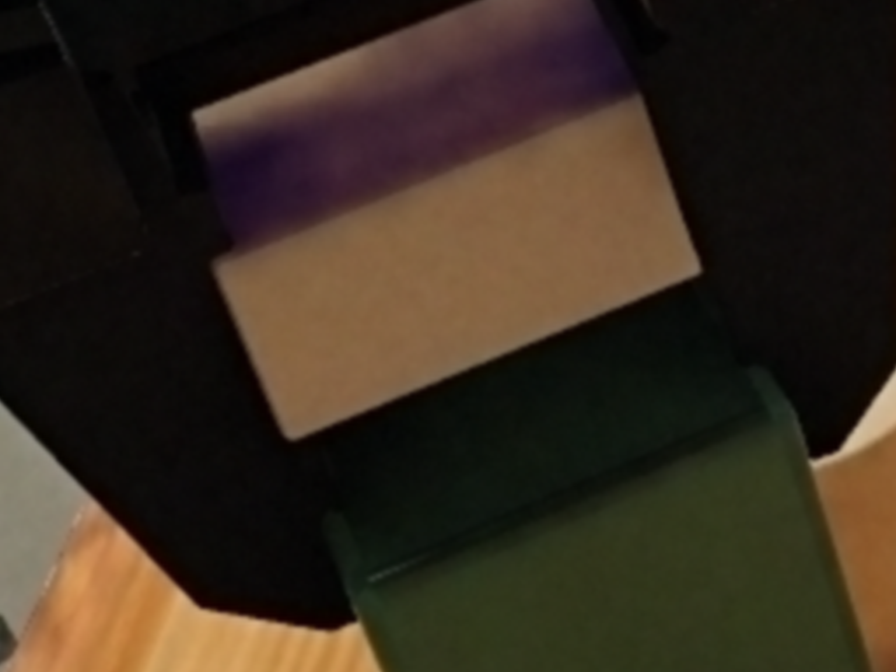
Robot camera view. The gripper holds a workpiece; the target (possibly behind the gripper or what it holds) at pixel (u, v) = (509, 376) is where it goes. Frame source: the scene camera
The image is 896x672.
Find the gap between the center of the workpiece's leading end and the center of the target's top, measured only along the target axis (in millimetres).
8.5
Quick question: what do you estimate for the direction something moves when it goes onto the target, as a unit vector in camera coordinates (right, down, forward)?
[0.28, 0.77, 0.58]
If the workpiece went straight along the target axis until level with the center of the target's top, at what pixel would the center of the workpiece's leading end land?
(498, 336)
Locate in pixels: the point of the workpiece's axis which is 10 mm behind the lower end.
(412, 111)
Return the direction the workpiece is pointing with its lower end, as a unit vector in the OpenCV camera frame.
[0.28, 0.75, 0.59]
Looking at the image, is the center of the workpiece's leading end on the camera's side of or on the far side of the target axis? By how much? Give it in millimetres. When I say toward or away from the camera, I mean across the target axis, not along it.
4.7 mm to the far side
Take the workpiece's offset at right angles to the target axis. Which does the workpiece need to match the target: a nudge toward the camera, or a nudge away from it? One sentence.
It needs a nudge toward the camera.
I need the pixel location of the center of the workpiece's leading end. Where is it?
(460, 235)
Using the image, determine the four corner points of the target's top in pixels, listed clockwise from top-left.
(250, 349), (655, 181), (797, 405), (344, 597)
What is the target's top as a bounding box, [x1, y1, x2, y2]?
[250, 181, 797, 597]
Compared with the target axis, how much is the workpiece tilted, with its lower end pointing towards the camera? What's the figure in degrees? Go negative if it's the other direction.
-1
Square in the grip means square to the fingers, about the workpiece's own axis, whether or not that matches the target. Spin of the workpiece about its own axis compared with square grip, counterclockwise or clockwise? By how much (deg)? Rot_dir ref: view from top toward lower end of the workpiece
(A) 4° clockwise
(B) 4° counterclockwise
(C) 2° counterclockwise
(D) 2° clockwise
C
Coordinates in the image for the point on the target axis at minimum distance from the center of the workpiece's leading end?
(470, 273)
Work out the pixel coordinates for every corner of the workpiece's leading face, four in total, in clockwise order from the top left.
(204, 207), (611, 42), (743, 265), (289, 452)
